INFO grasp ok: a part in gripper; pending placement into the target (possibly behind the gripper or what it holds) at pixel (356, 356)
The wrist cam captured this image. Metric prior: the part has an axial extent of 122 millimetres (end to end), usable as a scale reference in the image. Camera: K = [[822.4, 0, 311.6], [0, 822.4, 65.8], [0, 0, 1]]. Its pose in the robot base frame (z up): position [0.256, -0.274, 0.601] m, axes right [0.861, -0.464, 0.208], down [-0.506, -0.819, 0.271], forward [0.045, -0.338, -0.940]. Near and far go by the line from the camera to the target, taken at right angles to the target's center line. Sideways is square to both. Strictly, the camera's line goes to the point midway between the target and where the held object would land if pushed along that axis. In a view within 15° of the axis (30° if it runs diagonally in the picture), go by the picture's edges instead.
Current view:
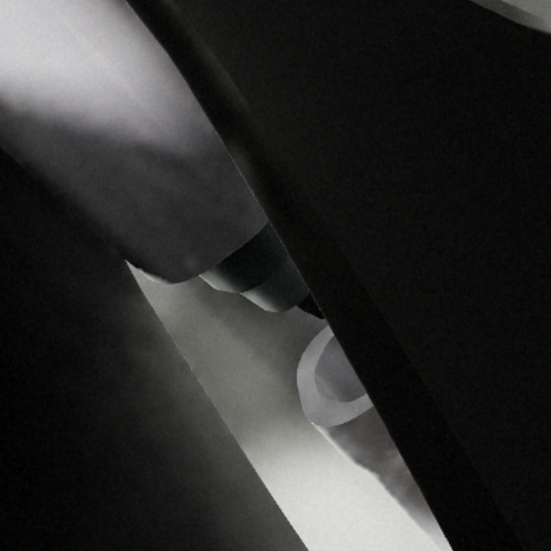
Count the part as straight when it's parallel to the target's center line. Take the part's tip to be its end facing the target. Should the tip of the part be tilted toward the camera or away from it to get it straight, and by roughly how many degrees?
Toward the camera, 15°
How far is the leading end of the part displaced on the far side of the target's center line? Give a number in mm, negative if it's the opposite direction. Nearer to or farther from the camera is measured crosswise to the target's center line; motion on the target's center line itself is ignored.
-2.8
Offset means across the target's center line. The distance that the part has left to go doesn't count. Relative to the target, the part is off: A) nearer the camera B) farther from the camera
A
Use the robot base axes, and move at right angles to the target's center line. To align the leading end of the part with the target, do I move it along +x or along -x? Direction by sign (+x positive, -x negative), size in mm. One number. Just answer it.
-0.5
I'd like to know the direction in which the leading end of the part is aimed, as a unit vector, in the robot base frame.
[0.11, -0.96, -0.26]
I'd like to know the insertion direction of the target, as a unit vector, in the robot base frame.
[0.10, -0.99, -0.01]
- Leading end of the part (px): x=322, y=316
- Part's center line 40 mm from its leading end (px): x=74, y=63
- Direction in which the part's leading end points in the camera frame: [0.48, 0.66, 0.57]
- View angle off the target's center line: 53°
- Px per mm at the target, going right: 9.1
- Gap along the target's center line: 8.8 mm
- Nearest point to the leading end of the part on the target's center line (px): x=313, y=305
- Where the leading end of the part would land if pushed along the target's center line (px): x=367, y=369
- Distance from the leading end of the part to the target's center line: 2.8 mm
